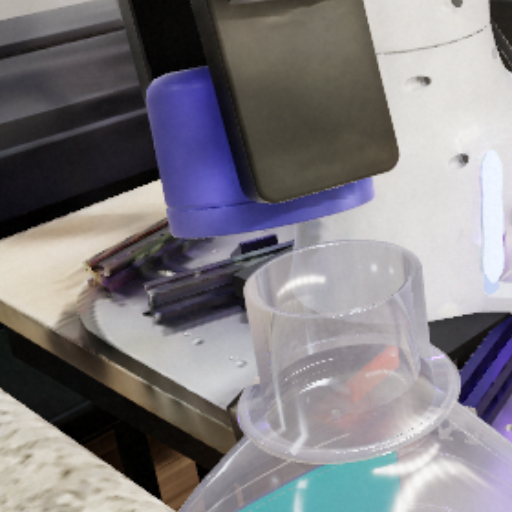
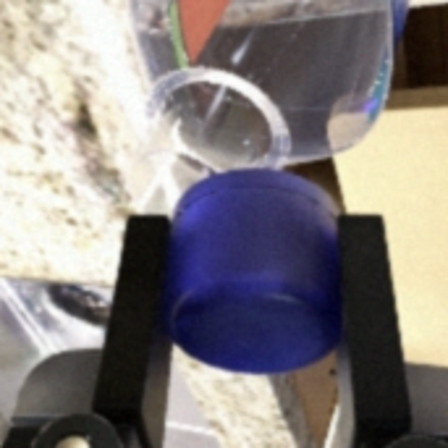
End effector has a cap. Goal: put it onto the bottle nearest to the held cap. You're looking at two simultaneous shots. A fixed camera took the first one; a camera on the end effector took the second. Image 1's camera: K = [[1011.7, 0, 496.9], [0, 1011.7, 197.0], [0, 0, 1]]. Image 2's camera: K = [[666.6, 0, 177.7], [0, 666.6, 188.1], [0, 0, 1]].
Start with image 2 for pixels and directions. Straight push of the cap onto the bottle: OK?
Not yet. Swing the cap's rear end 15° left, pivoting on its leading end. Move the cap 15 mm left and 6 mm farther from the camera. Then slide it straight on.

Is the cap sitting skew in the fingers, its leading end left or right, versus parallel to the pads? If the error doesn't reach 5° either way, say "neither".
neither
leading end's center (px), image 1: (275, 215)
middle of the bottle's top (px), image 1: (333, 276)
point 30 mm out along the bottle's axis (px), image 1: (305, 72)
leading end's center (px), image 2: (255, 224)
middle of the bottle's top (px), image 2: (182, 194)
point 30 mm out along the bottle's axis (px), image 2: (120, 317)
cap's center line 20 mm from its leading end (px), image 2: (253, 320)
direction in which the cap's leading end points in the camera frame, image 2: [0.09, -0.75, 0.66]
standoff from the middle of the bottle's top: 5 mm
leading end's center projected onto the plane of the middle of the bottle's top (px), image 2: (262, 206)
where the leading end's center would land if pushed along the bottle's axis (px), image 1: (280, 243)

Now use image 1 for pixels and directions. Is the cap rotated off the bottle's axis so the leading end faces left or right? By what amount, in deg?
right, 2°

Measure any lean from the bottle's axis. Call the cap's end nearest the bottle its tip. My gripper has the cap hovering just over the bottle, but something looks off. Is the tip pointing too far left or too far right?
Too far right.
